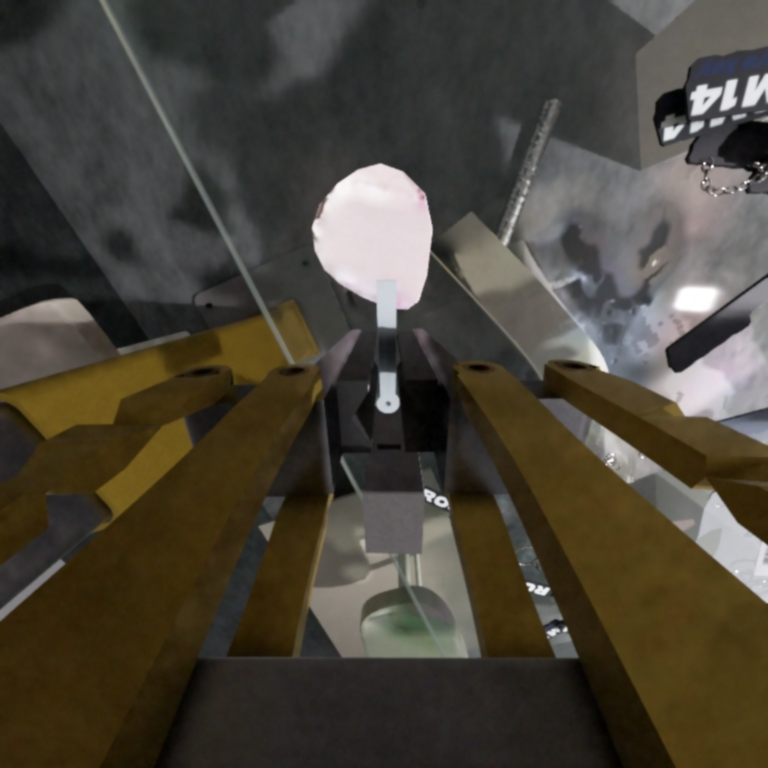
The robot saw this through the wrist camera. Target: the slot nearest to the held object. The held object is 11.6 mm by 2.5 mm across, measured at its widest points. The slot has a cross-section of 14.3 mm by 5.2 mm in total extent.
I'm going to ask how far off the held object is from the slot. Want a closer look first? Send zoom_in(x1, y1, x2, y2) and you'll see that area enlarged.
zoom_in(310, 300, 480, 470)
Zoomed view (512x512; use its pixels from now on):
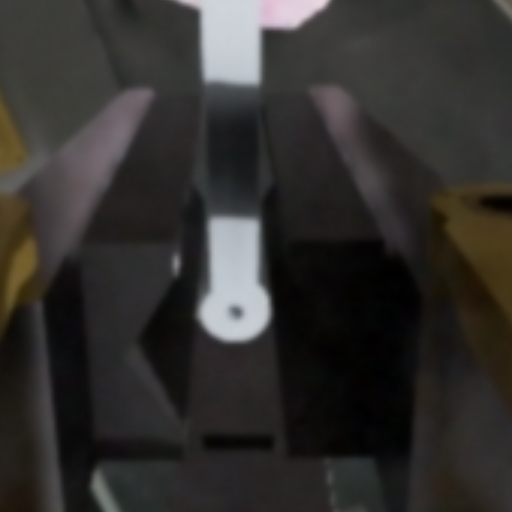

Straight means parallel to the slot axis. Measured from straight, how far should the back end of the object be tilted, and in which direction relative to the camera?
8°, away from the camera

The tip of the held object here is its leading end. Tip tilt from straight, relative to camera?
8° away from the camera.

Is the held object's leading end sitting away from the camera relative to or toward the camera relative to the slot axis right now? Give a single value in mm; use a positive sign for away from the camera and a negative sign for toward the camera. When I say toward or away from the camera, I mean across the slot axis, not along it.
-6

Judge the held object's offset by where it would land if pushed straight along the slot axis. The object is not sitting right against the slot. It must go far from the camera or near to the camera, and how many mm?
Far from the camera, by 6 mm.

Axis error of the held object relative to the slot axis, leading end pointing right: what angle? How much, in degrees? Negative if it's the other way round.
0
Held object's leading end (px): x=235, y=336
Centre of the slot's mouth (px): x=237, y=442
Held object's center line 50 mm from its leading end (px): x=231, y=57
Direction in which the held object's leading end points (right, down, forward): [0.02, 0.87, 0.49]
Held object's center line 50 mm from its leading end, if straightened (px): x=232, y=46
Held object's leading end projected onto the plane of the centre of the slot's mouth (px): x=236, y=461
